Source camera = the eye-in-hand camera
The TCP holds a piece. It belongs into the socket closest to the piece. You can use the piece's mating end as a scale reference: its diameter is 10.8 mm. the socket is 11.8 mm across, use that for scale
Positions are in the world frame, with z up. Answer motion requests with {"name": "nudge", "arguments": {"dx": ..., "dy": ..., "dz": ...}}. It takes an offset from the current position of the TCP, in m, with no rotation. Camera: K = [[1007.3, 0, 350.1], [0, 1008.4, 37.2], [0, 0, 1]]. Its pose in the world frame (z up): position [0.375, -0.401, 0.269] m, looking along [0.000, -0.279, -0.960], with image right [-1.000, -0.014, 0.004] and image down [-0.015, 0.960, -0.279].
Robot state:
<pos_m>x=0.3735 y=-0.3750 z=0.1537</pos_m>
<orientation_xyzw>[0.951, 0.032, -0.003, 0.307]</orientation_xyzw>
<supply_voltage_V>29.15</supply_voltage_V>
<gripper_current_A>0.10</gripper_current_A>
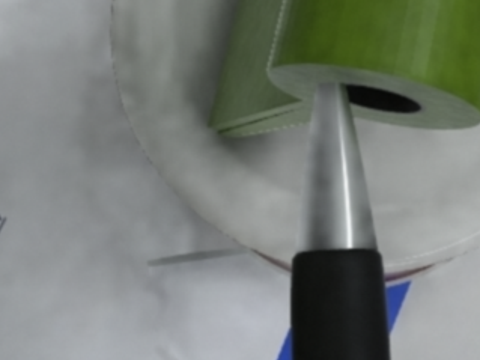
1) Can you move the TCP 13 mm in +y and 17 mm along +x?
{"name": "nudge", "arguments": {"dx": 0.0170, "dy": 0.0130, "dz": 0.0000}}
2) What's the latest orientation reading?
[0.951, 0.032, -0.003, 0.307]
